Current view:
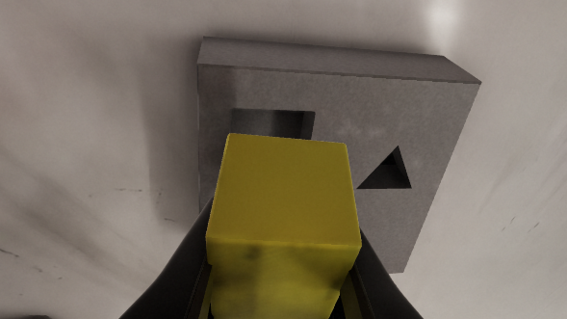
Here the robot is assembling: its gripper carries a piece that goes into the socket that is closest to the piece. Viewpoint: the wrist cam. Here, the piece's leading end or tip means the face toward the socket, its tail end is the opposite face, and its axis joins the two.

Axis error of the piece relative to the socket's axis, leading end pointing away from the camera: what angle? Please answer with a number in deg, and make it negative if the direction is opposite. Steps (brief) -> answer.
If it were straight, the piece would be seen about 44° from end-on
It's seen about 54° from end-on
Its tail end leans 54 - 44 = 10° away from the camera, so its leading end points toward the camera
So: -10
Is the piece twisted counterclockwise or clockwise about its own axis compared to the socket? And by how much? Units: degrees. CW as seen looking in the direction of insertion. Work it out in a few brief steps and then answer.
Across its leading end, its midline runs from (227, 203) to (326, 209)
Matched to the socket, that would run from (227, 202) to (326, 210)
So it's rolled about 1° counterclockwise
So: Counterclockwise, 1°
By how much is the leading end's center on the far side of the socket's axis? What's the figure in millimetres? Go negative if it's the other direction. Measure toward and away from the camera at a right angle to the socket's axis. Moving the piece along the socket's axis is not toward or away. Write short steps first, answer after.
Leading end at (278, 206), socket at (267, 175)
Gap along the axis ≈ 31.4 mm
Pushed straight in, it lands at (269, 147)
Its miss has a component of 27.0 px toward the camera
Scale that way ≈ 2.09 px/mm
Offset = 27.0 / 2.09 = 12.9 mm
So: -12.9
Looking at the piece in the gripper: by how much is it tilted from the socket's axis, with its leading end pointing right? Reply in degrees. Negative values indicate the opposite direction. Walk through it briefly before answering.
Leading end at (278, 206)
20 mm back along its center line: (275, 271)
If it were straight, that would be at (286, 262)
The difference has a component of 12.7 px left
At about 3.96 px/mm, that's 12.7 / 3.96 = 3.2 mm
Its tail end leans asin(3.2 / 20) = 9° that way, so its leading end points right
So: +9
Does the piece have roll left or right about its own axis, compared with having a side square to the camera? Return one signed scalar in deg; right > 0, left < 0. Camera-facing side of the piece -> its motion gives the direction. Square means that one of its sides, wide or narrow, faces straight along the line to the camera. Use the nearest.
+4
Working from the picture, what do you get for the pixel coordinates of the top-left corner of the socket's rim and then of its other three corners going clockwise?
(230, 108), (315, 111), (296, 227), (225, 229)
